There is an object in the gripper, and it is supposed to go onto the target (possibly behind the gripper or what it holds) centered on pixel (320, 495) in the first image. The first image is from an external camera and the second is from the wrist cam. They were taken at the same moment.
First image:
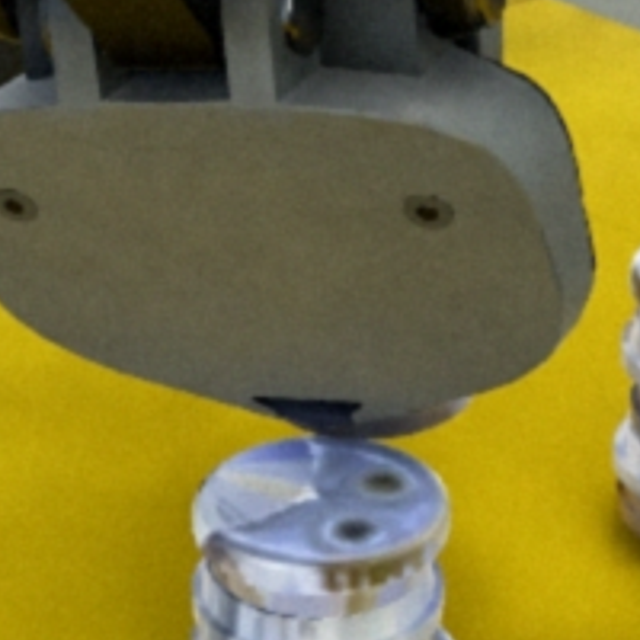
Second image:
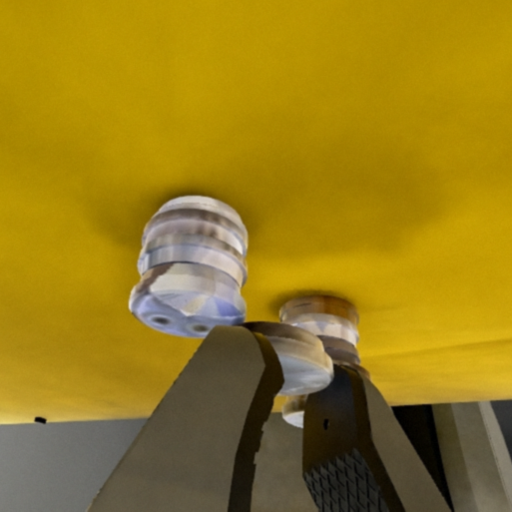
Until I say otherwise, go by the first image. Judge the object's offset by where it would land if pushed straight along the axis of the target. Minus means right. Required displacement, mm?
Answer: 5.4 mm
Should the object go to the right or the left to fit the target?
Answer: It should go to the left.
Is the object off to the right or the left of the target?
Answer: It's off to the right.
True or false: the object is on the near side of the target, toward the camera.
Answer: False
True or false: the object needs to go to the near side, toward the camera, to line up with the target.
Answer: True
